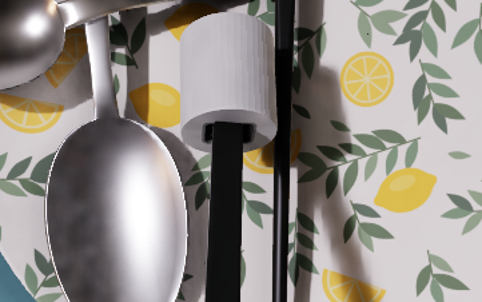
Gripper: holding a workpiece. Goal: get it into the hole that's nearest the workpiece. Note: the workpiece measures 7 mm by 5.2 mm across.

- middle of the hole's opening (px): [228, 133]
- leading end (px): [227, 127]
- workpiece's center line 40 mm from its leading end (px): [222, 281]
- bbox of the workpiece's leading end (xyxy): [211, 118, 244, 136]
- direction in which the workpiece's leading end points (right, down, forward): [0.04, -0.90, 0.43]
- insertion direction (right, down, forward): [-0.02, -0.98, 0.21]
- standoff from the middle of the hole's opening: 0.001 m
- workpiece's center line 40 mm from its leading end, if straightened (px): [231, 296]
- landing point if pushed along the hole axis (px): [227, 125]

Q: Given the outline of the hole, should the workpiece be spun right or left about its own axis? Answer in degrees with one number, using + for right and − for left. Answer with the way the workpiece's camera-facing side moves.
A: -2

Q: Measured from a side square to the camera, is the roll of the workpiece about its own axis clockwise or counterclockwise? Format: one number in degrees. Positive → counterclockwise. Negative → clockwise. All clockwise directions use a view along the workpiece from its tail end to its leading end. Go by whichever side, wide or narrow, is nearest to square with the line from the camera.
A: -5

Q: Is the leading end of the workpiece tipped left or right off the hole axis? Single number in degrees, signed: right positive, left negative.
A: 3

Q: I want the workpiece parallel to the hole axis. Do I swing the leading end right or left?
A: left

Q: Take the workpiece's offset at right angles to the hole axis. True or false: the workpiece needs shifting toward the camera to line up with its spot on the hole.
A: False

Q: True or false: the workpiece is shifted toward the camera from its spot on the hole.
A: True

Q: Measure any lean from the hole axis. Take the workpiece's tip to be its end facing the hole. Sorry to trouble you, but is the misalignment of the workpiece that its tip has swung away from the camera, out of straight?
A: Yes

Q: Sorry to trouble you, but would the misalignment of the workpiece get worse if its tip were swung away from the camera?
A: Yes
